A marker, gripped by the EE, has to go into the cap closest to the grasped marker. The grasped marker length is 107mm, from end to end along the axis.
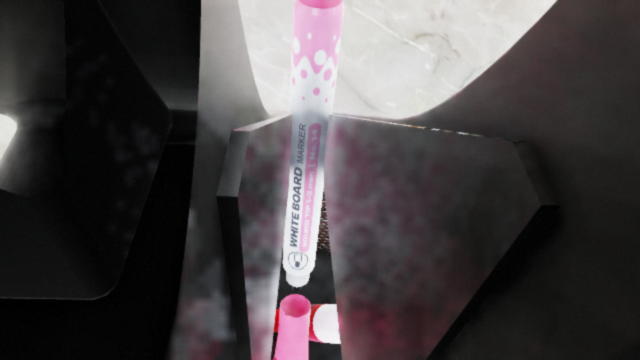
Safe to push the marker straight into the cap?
Not yet. Tilt the marker's tail end 9° away from the camera, pivoting on its leading end. Then slide it straight in.
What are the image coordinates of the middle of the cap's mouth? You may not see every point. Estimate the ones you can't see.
[295, 305]
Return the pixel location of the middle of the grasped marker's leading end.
[296, 291]
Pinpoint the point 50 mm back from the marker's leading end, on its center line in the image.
[305, 181]
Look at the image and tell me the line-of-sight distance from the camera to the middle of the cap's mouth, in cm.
16.7 cm
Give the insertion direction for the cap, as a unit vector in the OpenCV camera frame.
[-0.08, 0.83, 0.56]
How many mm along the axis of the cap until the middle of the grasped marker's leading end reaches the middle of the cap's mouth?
7 mm
